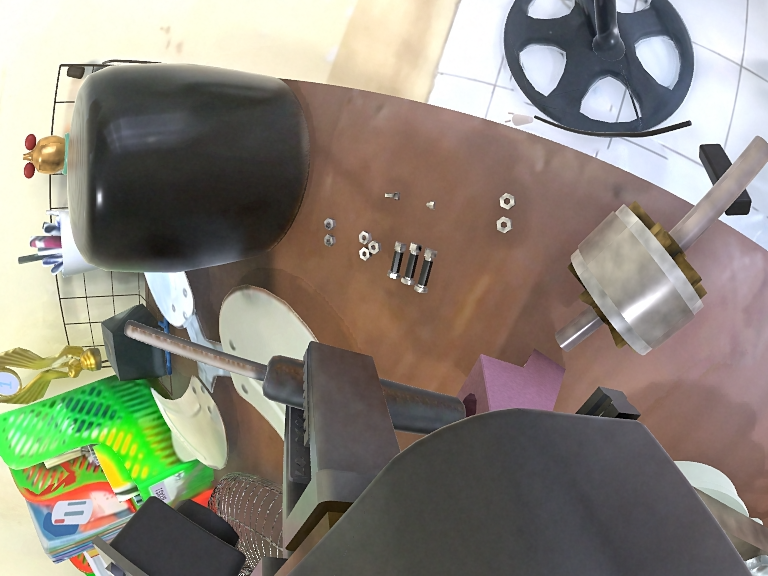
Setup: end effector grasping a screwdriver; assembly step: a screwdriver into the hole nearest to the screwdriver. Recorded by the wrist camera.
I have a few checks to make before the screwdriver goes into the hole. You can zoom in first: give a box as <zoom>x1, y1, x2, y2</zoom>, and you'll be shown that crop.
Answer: <zoom>380, 350, 520, 490</zoom>
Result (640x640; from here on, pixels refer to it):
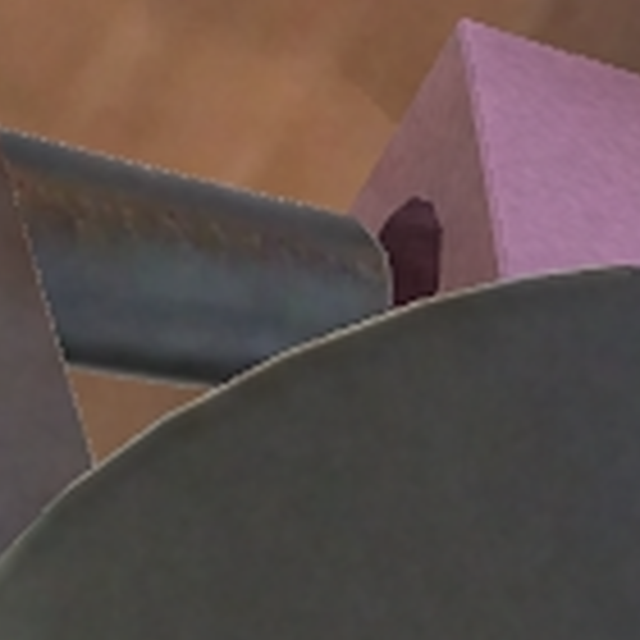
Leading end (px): (348, 311)

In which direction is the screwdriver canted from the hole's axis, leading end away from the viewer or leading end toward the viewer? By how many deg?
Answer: Away, 16°

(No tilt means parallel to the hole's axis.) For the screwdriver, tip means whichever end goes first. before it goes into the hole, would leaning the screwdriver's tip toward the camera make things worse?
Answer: no
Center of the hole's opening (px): (384, 317)
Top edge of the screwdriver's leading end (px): (368, 225)
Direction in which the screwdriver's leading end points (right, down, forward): [0.90, 0.31, 0.31]
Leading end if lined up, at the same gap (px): (364, 312)
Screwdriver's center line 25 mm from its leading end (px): (109, 267)
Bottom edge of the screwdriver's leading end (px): (328, 396)

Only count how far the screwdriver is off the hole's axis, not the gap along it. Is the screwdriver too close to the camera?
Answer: No.
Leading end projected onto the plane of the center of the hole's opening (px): (367, 316)
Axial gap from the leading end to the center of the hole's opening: 2 mm
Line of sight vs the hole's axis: 70°
